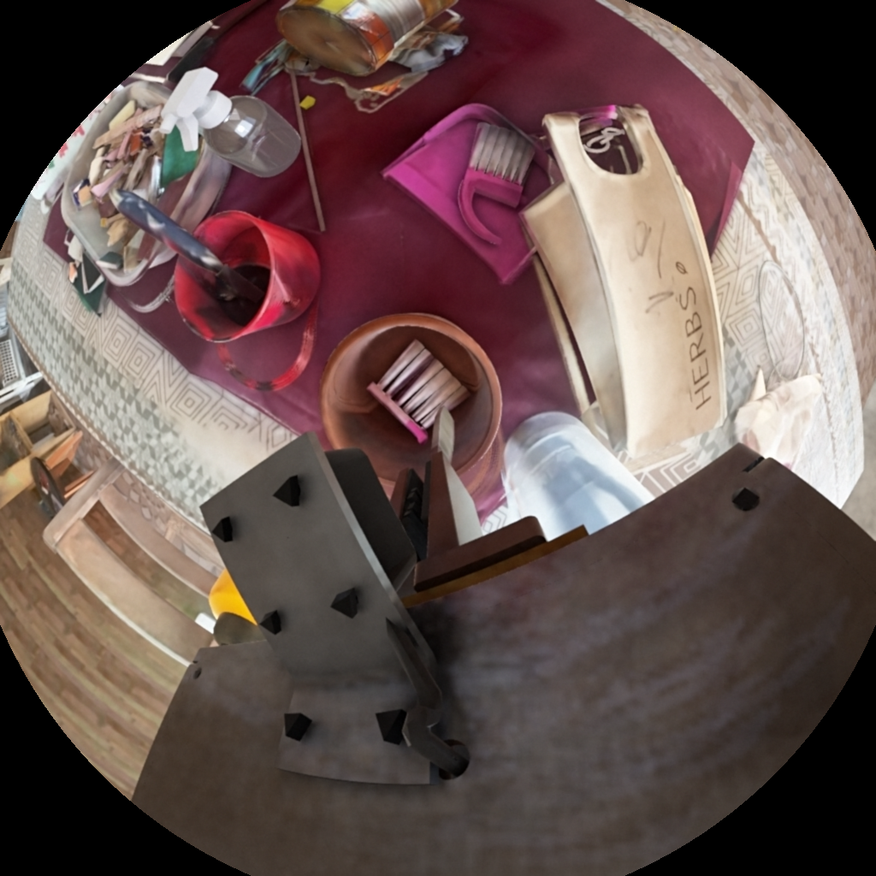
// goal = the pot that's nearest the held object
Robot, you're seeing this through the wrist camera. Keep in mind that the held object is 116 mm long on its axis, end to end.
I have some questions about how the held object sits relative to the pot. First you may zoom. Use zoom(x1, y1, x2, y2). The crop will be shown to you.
zoom(180, 100, 650, 570)
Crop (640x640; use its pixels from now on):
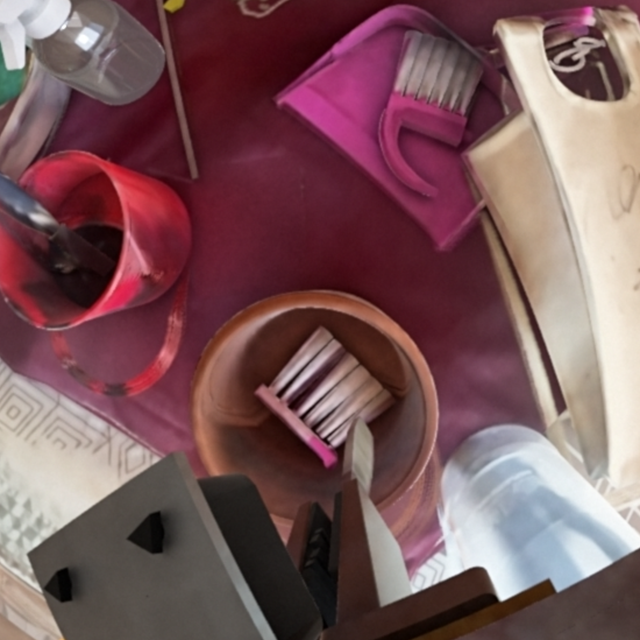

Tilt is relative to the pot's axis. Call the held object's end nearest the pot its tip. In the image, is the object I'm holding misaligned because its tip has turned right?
Yes

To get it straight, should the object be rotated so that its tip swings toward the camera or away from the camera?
Toward the camera

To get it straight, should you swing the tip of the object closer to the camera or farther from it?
closer

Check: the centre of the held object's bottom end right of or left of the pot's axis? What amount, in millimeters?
Right, 26.3 mm
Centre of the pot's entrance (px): (309, 422)
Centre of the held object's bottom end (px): (363, 428)
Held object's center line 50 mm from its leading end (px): (358, 468)
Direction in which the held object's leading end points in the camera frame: [0.06, -0.37, 0.93]
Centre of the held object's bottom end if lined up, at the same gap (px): (308, 426)
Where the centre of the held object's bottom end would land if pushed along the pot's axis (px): (363, 424)
